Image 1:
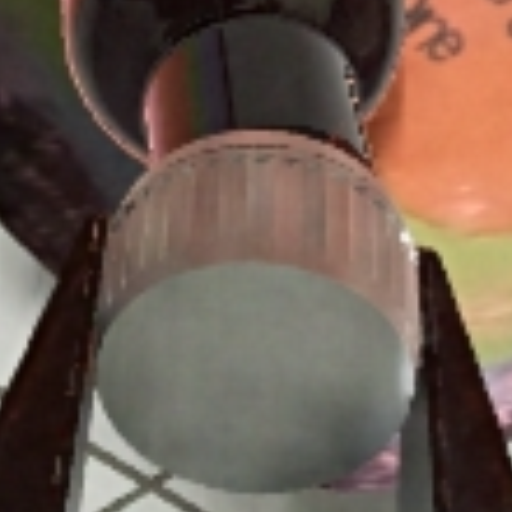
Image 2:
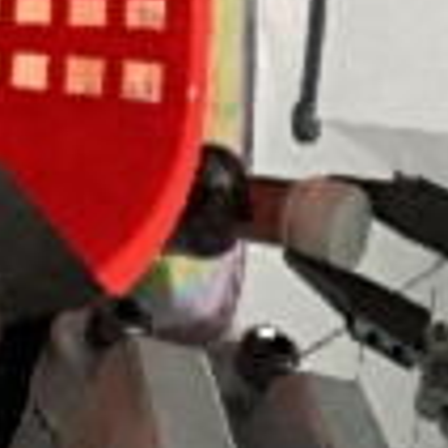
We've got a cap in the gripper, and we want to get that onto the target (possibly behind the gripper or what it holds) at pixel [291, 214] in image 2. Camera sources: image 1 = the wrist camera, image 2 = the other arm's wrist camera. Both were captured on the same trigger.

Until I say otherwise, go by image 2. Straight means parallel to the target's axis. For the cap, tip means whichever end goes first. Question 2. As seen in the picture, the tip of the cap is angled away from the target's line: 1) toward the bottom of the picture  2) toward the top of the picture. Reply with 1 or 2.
2

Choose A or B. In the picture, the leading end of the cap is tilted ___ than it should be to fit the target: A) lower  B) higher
B

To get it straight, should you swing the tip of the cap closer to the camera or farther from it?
closer

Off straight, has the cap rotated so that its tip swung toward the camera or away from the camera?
Away from the camera

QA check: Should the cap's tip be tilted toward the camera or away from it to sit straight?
The tip should be tilted 9° toward the camera.

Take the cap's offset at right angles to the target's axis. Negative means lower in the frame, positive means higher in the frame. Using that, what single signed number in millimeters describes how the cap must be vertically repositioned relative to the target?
+2 mm

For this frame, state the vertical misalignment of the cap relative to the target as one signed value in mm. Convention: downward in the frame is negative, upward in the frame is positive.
-2 mm

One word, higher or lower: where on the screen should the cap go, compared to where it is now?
higher
